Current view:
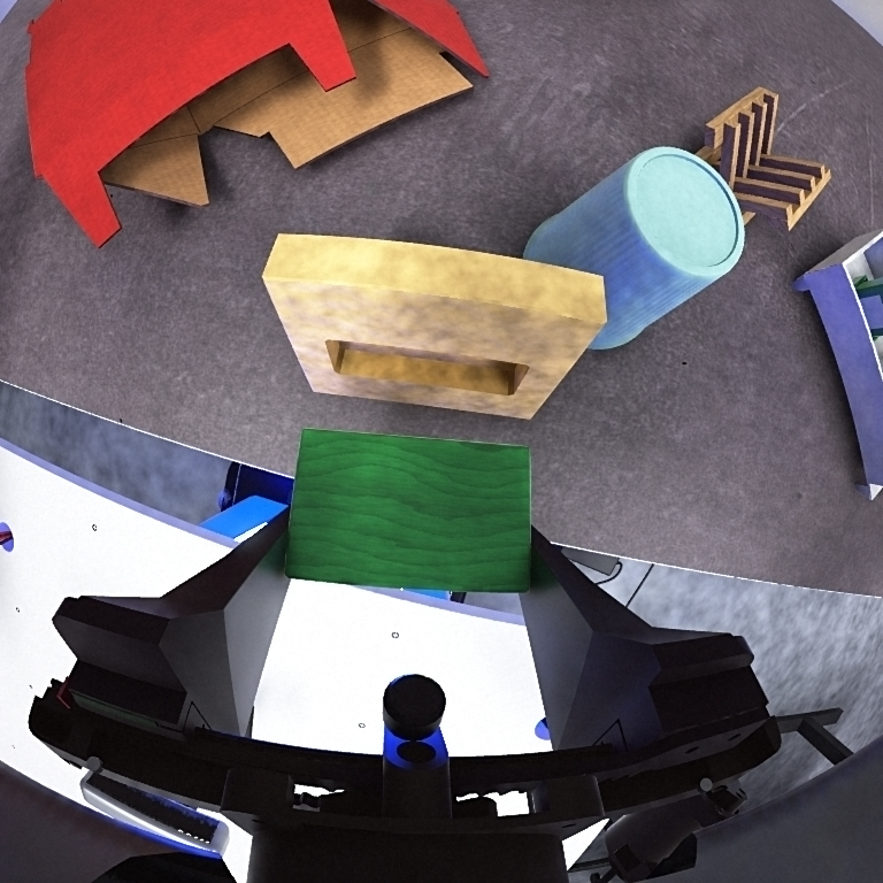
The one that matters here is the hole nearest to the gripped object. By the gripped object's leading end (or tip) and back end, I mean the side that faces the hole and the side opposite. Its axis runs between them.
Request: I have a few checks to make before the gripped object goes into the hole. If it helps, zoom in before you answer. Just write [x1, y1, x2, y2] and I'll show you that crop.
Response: [240, 220, 650, 630]
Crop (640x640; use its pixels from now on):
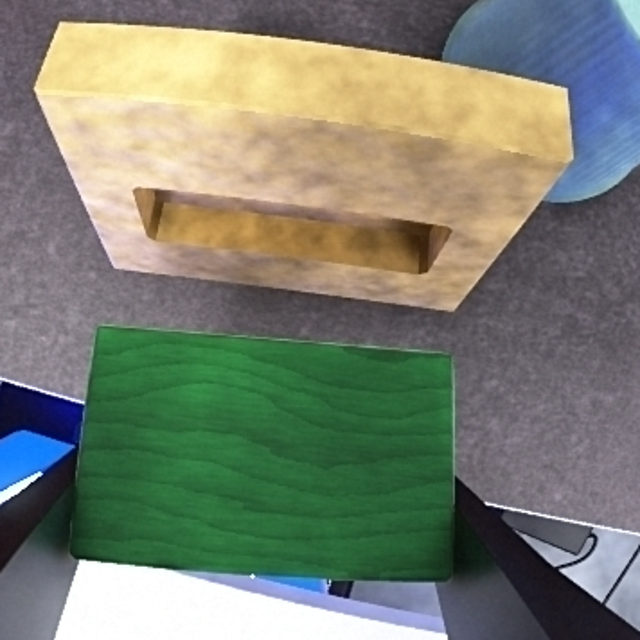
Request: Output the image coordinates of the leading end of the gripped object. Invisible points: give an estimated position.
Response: [273, 356]
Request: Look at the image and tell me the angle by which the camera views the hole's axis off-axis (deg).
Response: 64°
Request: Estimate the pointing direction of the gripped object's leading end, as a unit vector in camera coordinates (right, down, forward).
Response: [0.05, -0.94, 0.33]
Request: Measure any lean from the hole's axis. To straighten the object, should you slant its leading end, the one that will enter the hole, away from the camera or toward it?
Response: toward
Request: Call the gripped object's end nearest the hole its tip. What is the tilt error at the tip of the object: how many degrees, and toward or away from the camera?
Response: 2° away from the camera
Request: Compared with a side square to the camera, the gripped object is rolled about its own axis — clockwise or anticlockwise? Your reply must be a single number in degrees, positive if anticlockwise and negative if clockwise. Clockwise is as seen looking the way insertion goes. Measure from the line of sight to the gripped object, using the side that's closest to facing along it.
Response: -2
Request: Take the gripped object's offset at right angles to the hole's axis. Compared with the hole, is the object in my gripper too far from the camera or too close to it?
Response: It's too close to the camera.
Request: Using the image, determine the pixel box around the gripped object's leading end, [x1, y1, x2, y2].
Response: [95, 321, 455, 385]
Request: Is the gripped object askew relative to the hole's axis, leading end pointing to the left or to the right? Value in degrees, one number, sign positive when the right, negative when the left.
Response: -3
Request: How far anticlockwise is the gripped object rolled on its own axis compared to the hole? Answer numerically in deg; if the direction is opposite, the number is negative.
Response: -2
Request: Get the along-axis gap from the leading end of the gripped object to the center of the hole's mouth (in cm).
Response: 3.40 cm
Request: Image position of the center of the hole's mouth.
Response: [289, 232]
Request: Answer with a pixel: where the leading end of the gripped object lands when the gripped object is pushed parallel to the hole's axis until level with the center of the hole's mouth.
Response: [291, 215]
